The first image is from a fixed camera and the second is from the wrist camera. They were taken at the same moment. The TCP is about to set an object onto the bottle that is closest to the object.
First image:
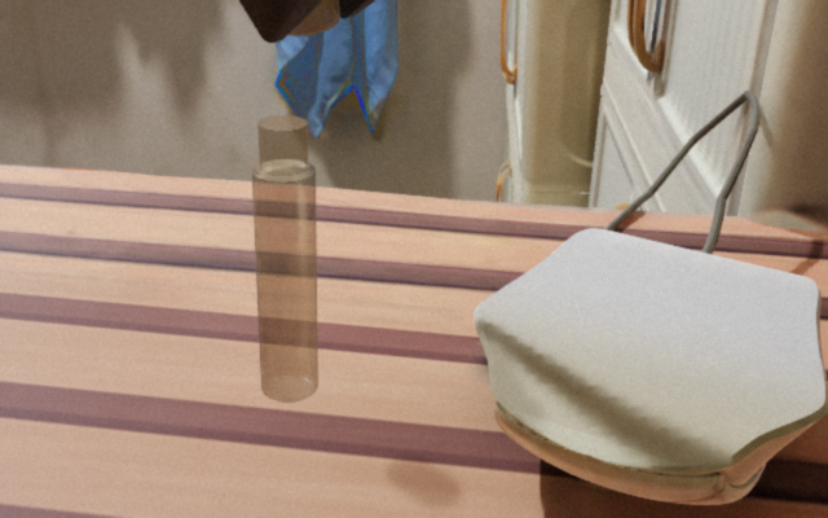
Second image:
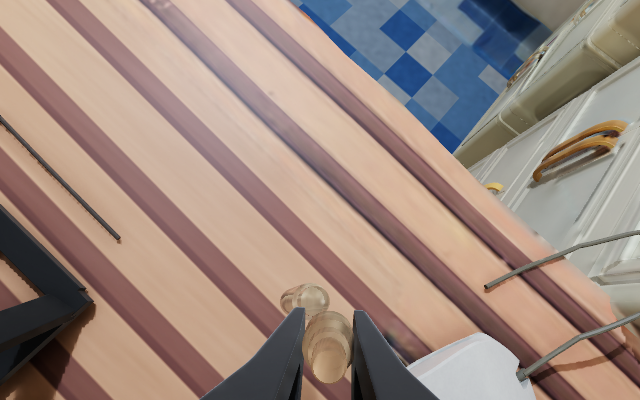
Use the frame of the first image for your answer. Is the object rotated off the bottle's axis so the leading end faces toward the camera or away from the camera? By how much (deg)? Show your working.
If it were straight, the object would be seen about 78° from end-on
It's seen about 65° from end-on
Its tail end leans 78 - 65 = 13° toward the camera, so its leading end points away from the camera
Final answer: Away, 13 deg
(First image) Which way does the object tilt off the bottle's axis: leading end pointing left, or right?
Right
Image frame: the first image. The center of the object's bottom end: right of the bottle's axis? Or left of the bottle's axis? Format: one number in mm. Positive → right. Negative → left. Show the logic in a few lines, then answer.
Leading end at (304, 19), bottle at (282, 122)
Gap along the axis ≈ 23.6 mm
Pushed straight on, it lands at (306, 135)
Its miss has a component of 23.8 px right
Scale that way ≈ 4.79 px/mm
Offset = 23.8 / 4.79 = 5.0 mm
Final answer: +5.0
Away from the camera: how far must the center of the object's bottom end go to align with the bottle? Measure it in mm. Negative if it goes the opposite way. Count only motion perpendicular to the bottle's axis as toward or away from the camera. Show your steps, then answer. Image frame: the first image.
Leading end at (304, 19), bottle at (282, 122)
Gap along the axis ≈ 23.6 mm
Pushed straight on, it lands at (306, 135)
Its miss has a component of 12.8 px toward the camera
Scale that way ≈ 1.53 px/mm
Offset = 12.8 / 1.53 = 8.4 mm
Final answer: +8.4
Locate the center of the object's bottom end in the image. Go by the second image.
(329, 335)
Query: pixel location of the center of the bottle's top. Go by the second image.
(315, 301)
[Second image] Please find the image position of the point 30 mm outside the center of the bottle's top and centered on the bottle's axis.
(332, 300)
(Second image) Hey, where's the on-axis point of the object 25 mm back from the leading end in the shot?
(328, 361)
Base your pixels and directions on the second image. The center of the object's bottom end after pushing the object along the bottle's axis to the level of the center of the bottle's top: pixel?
(315, 330)
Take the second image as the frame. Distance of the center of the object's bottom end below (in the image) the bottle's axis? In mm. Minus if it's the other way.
+9.7
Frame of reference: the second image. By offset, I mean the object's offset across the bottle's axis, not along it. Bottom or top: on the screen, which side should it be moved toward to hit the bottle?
top
